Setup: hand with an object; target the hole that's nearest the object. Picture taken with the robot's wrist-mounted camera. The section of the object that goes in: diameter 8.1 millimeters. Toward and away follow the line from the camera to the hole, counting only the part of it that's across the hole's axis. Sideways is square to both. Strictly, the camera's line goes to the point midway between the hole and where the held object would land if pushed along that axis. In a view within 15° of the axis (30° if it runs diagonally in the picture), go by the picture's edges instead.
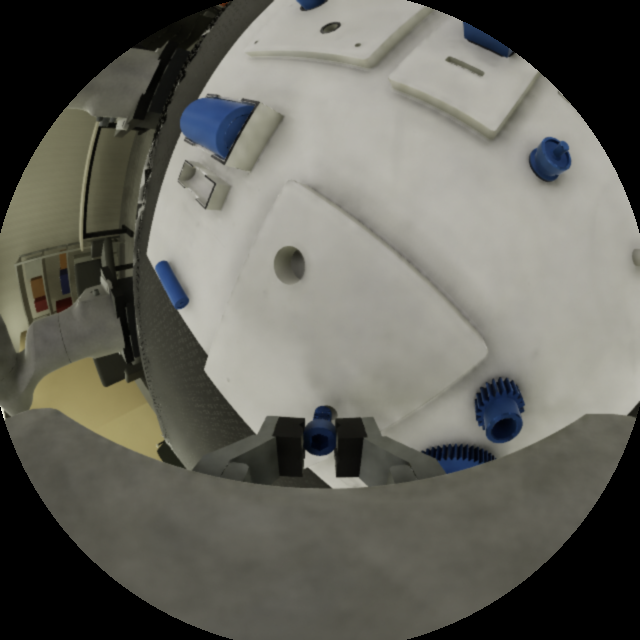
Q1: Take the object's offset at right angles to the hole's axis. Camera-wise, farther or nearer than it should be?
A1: Nearer
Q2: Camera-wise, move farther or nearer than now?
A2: Farther
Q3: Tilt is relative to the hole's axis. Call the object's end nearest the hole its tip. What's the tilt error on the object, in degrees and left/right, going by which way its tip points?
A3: 13° left
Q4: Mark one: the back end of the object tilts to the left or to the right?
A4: right
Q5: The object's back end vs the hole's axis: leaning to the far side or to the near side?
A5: near side
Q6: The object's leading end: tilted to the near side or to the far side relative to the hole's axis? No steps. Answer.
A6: far side
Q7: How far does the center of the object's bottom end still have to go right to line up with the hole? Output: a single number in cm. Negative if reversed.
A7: +0.22
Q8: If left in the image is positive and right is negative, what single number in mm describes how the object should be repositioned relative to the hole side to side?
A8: -2.2 mm
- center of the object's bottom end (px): [323, 413]
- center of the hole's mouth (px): [329, 413]
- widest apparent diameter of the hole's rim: 18 px
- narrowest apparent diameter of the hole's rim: 12 px
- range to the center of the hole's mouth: 11.7 cm
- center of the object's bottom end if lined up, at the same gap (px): [324, 419]
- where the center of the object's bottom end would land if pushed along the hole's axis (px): [328, 407]
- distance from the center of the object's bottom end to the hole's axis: 0.38 cm
